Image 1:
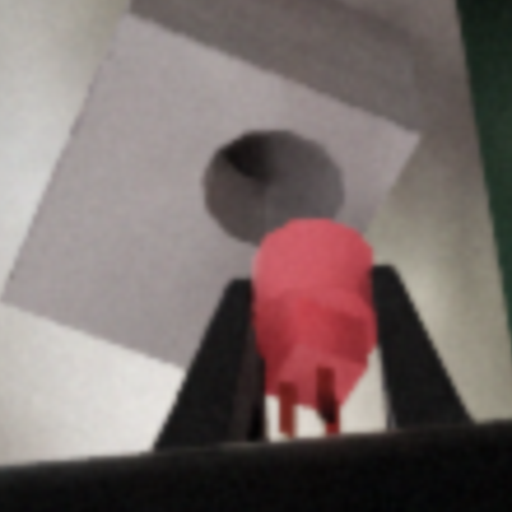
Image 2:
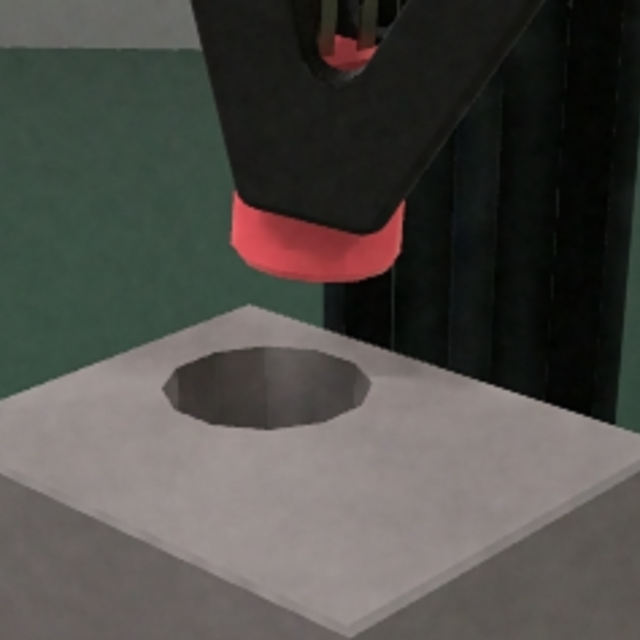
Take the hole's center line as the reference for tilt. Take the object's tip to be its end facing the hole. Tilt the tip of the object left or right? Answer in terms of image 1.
Right
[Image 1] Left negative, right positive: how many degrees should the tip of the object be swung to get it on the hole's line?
2°
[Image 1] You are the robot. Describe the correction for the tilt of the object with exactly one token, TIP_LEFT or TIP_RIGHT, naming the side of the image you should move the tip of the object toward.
TIP_RIGHT
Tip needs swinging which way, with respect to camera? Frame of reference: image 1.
Away from the camera.
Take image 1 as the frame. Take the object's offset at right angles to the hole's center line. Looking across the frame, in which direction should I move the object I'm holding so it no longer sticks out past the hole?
To the left.
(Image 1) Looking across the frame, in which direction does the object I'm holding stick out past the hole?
To the right.
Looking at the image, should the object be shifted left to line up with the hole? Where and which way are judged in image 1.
Yes
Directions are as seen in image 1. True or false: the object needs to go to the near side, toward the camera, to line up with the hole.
True
